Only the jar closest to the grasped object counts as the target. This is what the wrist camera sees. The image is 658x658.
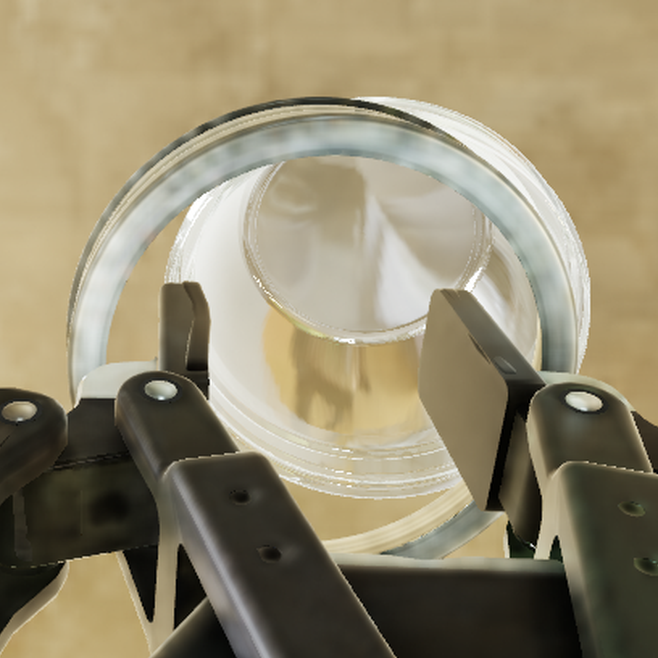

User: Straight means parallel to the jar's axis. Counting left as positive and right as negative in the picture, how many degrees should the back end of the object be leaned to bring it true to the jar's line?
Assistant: 12°
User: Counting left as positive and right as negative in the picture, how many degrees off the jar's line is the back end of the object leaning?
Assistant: -12°
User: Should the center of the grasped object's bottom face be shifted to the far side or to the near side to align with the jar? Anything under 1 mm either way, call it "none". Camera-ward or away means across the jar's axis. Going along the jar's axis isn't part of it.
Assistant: far side
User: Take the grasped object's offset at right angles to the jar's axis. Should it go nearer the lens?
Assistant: No
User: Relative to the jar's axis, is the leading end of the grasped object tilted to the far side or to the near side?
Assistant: far side
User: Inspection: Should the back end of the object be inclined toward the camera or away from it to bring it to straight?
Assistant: The back end should be inclined 5° away from the camera.
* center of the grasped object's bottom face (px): (305, 337)
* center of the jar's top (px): (367, 325)
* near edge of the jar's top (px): (375, 122)
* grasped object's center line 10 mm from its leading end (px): (314, 357)
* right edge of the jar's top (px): (591, 333)
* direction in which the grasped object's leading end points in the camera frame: [0.02, -0.27, 0.96]
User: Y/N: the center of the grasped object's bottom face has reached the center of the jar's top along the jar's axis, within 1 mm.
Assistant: no
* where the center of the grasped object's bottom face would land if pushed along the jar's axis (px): (308, 299)
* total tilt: 13 degrees
